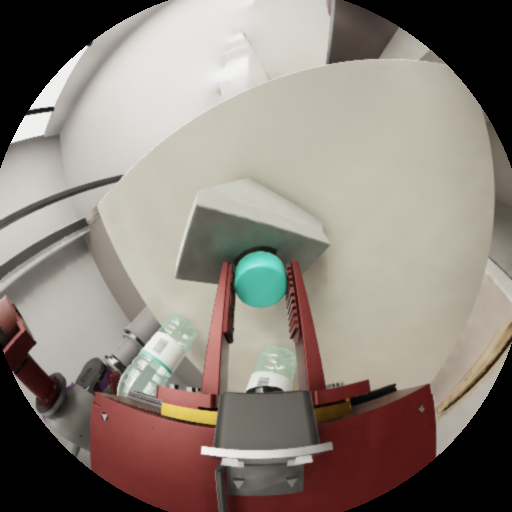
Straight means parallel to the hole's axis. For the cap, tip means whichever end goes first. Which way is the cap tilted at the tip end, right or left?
Right

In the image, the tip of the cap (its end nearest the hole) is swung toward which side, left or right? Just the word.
right

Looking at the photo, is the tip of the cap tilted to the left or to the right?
To the right.

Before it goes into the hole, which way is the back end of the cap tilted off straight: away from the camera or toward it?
The back end is tilted 25° toward the camera.

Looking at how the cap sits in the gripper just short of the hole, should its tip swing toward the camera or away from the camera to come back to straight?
Its tip should swing 25° toward the camera.

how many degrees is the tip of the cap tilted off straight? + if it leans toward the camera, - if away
-25°
